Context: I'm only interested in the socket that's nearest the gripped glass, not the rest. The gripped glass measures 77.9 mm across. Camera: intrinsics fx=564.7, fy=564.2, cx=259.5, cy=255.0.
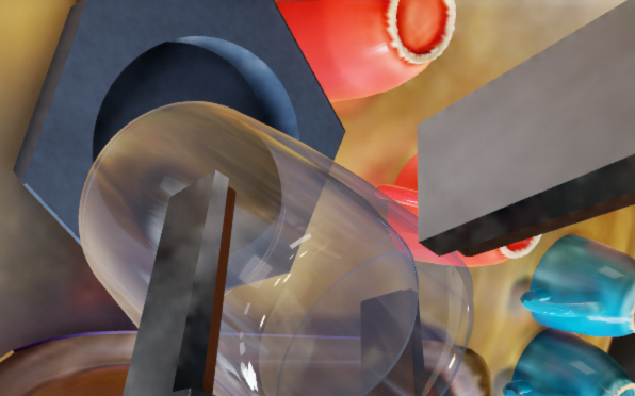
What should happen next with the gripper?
Tilt the gripped glass's rear end 5 deg toward the top of the picture and 4 deg to the near side, pivoting on its leading end. Shift the gripped glass 21.7 mm toward the top of the picture. Then guide it straight in.

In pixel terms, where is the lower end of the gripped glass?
(190, 213)

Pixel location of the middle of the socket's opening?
(205, 154)

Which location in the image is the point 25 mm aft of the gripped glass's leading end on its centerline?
(219, 236)

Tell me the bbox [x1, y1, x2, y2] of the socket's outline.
[92, 36, 299, 260]

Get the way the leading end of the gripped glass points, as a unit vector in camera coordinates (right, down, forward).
[-0.48, -0.36, 0.80]

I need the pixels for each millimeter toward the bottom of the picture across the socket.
2.8

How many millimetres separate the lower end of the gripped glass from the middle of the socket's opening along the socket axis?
7.9 mm

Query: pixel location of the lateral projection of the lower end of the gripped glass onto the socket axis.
(213, 156)

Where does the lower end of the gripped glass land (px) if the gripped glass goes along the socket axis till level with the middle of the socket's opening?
(182, 209)

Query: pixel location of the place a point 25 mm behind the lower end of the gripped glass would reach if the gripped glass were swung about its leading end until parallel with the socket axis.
(218, 227)
